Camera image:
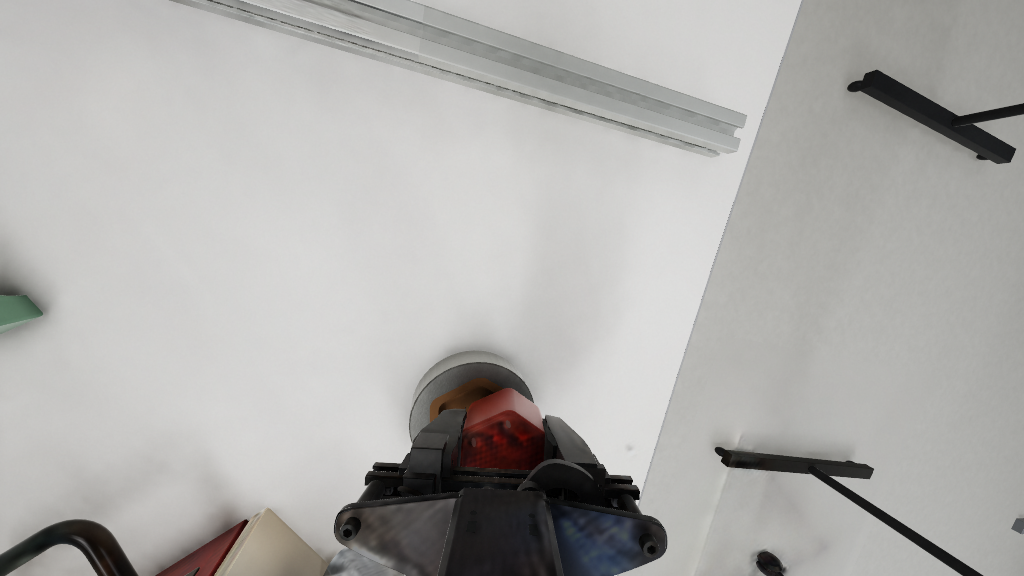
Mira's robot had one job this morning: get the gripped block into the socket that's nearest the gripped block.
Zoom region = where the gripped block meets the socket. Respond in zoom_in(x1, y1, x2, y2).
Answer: zoom_in(410, 330, 630, 550)
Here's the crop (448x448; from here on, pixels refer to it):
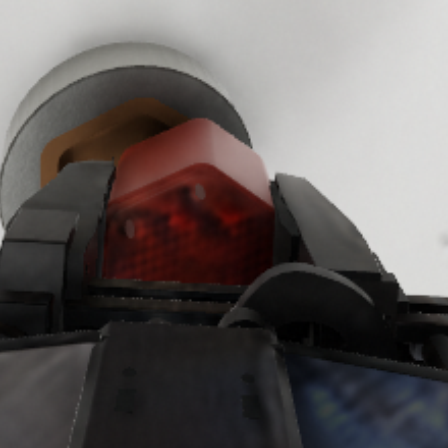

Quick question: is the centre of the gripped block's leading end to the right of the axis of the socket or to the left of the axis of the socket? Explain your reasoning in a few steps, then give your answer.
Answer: Leading end at (190, 195), socket at (131, 187)
Gap along the axis ≈ 9.8 mm
Pushed straight in, it lands at (184, 174)
Its miss has a component of 53.9 px to the right
Scale that way ≈ 3.57 px/mm
Offset = 53.9 / 3.57 = 15.1 mm
So: Right

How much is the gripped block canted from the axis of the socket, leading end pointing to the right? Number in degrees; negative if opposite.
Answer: 8

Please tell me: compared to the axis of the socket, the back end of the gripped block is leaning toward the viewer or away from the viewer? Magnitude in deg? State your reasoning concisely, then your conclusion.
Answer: If it were straight, the gripped block would be seen about 35° from end-on
It's seen about 20° from end-on
Its back end leans 35 - 20 = 15° toward the viewer, so its leading end points away from the viewer
So: 15° toward

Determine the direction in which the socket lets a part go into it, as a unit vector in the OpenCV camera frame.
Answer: [-0.22, -0.19, 0.96]

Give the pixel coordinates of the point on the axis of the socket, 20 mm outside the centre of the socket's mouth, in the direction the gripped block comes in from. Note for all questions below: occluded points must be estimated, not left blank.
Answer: (140, 232)

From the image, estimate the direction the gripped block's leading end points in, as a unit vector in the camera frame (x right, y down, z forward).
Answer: [-0.02, 0.04, 1.00]

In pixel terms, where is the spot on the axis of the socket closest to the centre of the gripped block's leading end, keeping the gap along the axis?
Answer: (135, 208)

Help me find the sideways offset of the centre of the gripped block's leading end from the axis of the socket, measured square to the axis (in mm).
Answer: 15.2
